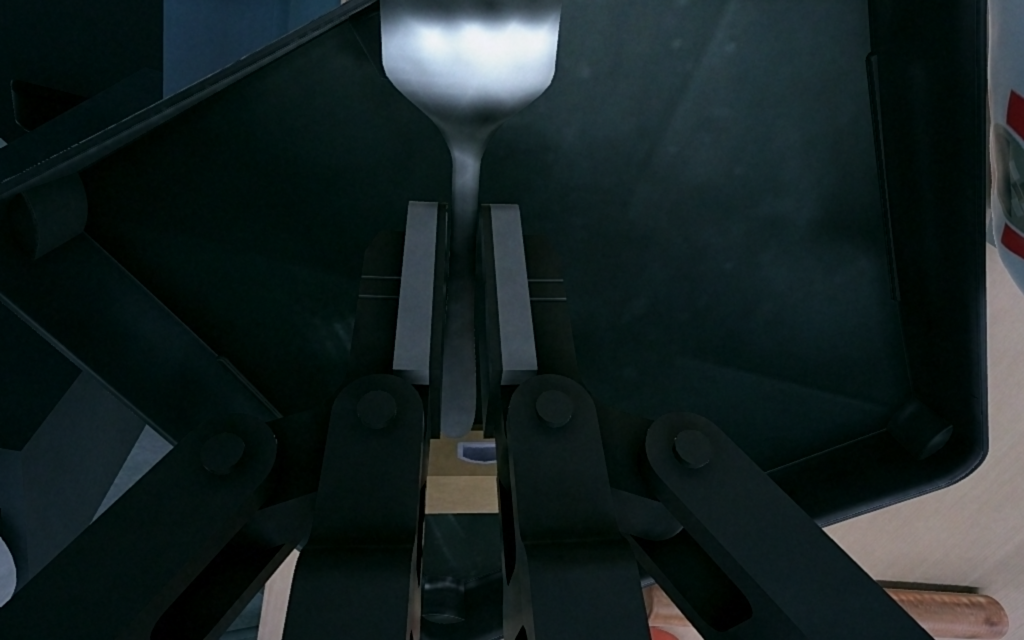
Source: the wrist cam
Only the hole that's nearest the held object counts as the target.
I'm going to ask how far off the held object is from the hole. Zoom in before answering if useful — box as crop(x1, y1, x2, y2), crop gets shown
crop(340, 310, 540, 510)
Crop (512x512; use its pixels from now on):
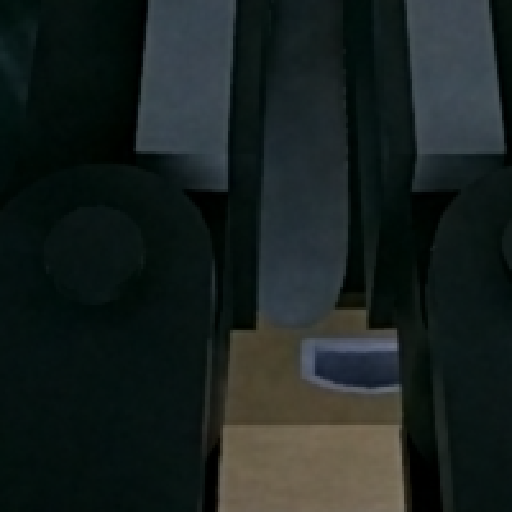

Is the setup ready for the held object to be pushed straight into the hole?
No. Move the held object 10.3 mm right and 4.9 mm farther from the camera. Then push it straight in.
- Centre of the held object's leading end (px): (294, 321)
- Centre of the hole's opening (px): (369, 366)
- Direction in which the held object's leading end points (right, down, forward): [-0.10, 0.57, 0.82]

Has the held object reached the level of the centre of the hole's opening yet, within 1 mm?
No
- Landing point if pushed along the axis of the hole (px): (288, 390)
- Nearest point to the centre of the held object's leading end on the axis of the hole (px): (383, 296)
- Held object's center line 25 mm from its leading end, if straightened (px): (303, 228)
